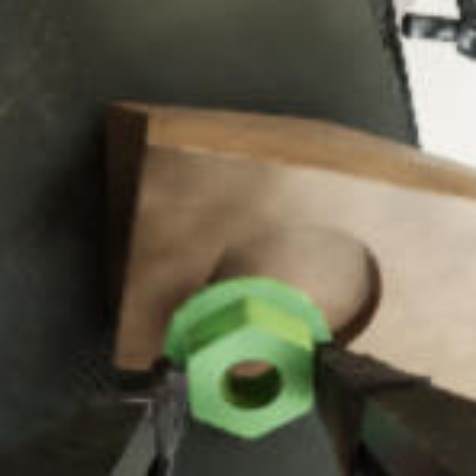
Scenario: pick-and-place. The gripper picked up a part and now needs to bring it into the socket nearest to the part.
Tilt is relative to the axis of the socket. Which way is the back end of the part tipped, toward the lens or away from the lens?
Toward the lens
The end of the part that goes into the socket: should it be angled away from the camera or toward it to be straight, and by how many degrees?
Toward the camera, 6°
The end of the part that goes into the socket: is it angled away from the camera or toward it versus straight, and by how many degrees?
Away from the camera, 6°
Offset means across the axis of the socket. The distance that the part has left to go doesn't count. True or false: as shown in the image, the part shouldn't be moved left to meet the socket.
True
